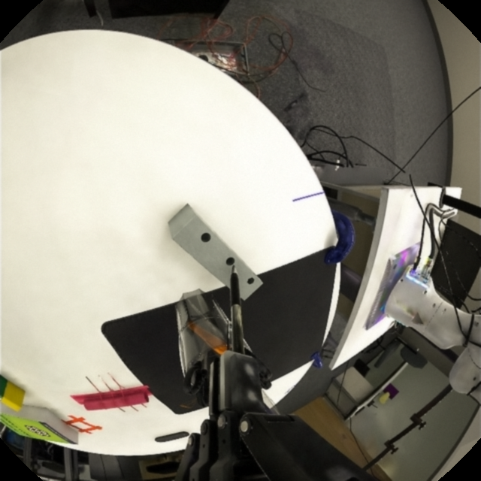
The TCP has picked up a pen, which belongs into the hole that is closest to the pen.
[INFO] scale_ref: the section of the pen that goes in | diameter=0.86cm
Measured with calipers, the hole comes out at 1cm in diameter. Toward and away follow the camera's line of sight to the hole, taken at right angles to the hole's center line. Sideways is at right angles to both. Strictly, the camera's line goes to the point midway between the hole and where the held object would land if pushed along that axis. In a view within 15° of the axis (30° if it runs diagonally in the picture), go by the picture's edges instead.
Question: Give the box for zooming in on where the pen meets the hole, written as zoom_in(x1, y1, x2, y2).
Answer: zoom_in(190, 210, 290, 310)
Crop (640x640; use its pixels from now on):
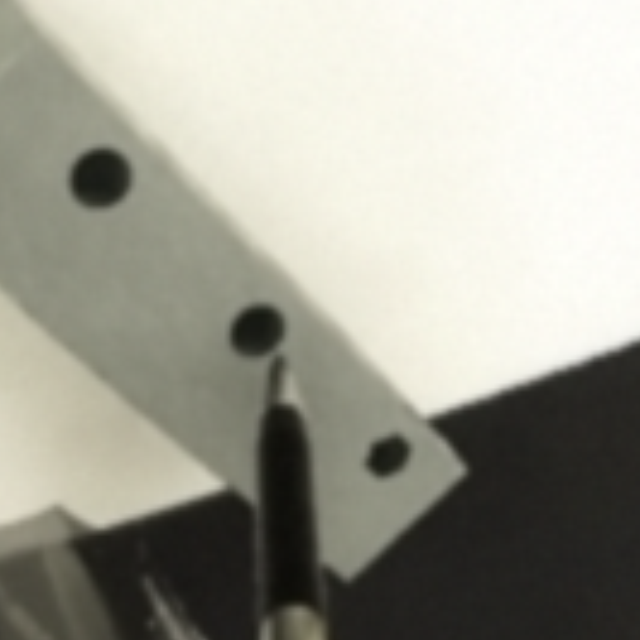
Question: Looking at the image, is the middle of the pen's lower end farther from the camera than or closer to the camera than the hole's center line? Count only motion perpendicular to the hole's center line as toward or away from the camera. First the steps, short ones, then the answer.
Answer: Leading end at (279,358), hole at (257,331)
Gap along the axis ≈ 4.9 mm
Pushed straight in, it lands at (269,345)
Its miss has a component of 18.0 px farther from the camera
Scale that way ≈ 4.84 px/mm
Offset = 18.0 / 4.84 = 3.7 mm
So: Farther
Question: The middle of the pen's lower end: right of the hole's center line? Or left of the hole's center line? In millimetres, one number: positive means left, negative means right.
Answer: -0.2
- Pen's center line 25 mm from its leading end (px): (283,440)
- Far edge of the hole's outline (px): (272,350)
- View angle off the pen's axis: 30°
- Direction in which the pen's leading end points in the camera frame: [-0.05, -0.40, 0.91]
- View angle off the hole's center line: 34°
